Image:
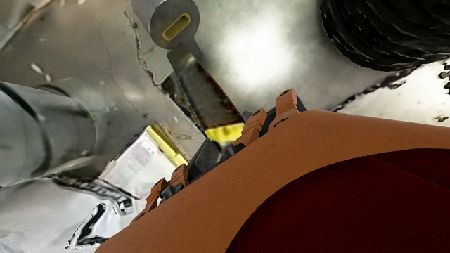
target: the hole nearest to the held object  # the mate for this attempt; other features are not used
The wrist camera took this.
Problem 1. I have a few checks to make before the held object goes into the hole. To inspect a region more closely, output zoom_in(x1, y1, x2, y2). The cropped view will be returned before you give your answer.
zoom_in(110, 0, 270, 160)
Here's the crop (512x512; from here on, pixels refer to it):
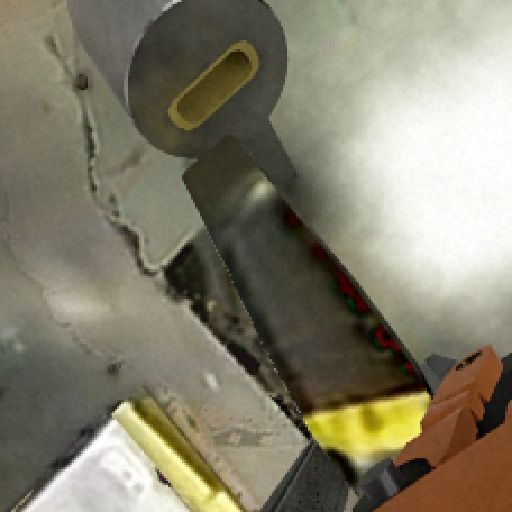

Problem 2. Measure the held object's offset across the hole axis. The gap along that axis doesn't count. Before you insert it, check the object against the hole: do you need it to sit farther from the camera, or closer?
Closer

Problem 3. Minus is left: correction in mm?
16 mm

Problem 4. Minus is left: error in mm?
-16 mm

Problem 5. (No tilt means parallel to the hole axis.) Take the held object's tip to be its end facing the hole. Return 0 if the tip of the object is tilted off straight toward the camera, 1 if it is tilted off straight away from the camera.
1

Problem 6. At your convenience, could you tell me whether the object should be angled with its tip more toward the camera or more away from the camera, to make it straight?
Toward

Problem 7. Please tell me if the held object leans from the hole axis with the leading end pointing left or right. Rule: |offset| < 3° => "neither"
neither

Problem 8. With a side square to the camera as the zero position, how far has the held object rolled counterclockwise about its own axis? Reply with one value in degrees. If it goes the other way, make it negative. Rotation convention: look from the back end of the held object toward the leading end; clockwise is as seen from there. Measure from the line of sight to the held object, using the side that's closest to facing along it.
10
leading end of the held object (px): (212, 161)
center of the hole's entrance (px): (214, 88)
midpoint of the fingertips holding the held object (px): (385, 422)
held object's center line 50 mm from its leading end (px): (276, 262)
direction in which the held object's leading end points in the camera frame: [-0.54, -0.83, 0.13]
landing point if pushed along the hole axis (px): (195, 136)
